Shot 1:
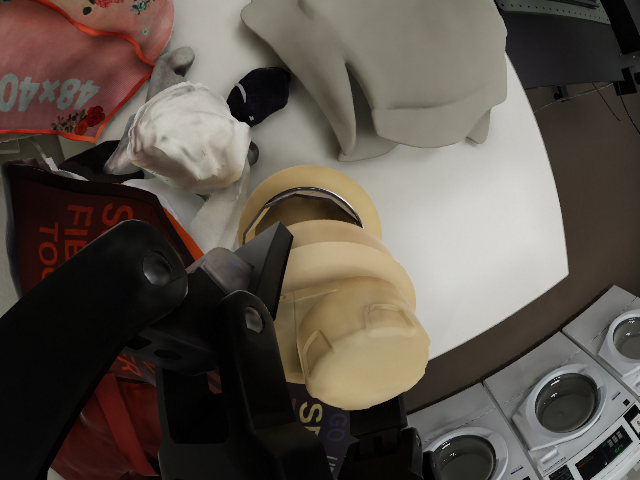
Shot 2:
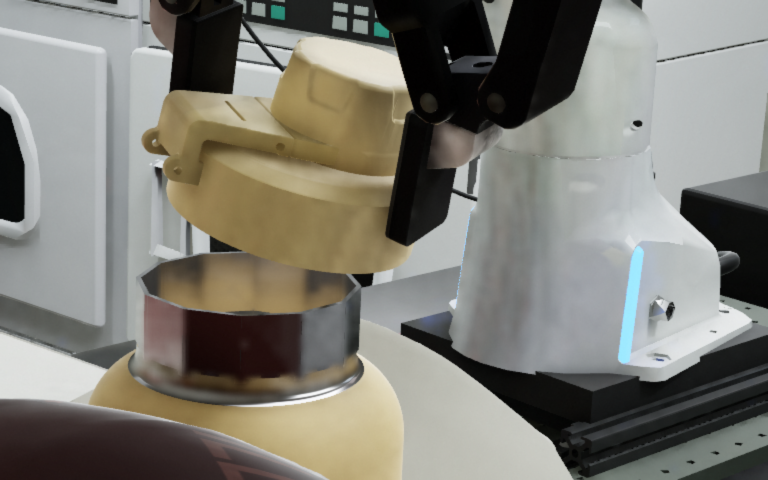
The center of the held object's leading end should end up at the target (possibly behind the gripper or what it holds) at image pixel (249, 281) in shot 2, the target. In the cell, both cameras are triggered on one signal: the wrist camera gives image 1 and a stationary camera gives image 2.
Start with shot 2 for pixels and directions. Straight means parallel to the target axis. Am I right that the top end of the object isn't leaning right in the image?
No

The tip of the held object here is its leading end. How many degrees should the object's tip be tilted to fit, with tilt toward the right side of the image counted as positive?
12.9°

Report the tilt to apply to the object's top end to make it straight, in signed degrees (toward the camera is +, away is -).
-6.4°

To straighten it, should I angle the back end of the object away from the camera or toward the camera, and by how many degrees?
Away from the camera, 6.4 degrees

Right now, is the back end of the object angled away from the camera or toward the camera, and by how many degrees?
Toward the camera, 6.4 degrees

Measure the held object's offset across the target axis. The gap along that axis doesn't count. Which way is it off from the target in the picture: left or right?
Right

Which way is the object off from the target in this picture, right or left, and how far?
Right, 11 mm

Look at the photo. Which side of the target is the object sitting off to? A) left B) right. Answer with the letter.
B

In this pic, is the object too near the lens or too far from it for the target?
Too near

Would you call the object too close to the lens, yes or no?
Yes
